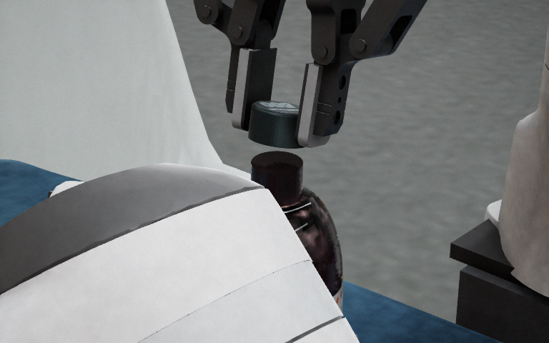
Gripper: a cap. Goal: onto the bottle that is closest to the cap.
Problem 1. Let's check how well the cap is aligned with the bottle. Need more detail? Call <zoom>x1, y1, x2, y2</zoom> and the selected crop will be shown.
<zoom>220, 80, 330, 190</zoom>
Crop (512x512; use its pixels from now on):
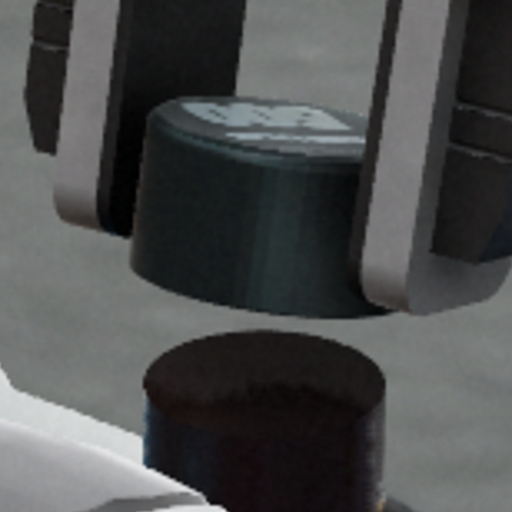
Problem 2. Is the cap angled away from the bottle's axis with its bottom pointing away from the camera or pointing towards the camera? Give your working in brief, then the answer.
If it were straight, the cap would be seen about 65° from end-on
It's seen about 77° from end-on
Its upper end leans 77 - 65 = 12° away from the camera, so its bottom points towards the camera
Answer: towards
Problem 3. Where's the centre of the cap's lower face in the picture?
[269, 282]
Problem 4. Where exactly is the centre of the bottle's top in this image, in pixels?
[264, 382]
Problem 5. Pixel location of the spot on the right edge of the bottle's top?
[387, 384]
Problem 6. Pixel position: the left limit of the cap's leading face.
[127, 263]
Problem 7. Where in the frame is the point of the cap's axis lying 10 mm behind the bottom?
[283, 183]
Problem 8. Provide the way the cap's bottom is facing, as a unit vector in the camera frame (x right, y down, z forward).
[-0.13, 0.96, 0.24]
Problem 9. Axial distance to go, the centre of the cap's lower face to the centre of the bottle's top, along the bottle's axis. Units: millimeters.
10.7 mm
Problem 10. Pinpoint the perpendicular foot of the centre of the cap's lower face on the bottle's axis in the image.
[265, 284]
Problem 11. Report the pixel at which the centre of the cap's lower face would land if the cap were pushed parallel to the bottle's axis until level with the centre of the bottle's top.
[268, 380]
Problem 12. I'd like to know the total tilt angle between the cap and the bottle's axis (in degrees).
14
